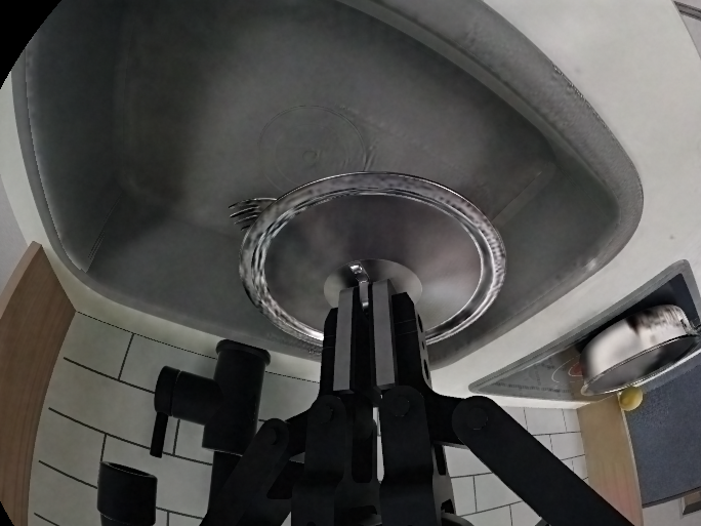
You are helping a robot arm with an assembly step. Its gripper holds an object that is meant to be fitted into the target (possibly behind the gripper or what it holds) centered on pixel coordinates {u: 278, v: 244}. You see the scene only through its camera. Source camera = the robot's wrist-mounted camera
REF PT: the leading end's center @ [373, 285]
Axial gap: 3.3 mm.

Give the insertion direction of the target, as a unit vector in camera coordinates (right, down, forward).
[-0.03, -0.81, 0.58]

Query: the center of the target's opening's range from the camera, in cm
10.6 cm

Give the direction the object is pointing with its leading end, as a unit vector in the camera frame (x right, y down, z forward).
[-0.04, -0.79, 0.61]

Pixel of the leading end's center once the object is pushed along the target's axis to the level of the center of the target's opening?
[373, 278]

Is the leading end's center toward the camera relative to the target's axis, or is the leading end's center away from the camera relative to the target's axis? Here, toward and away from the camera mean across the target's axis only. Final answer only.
Away

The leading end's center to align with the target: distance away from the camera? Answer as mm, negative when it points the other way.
-11.2

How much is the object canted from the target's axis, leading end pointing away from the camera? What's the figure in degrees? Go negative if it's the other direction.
2
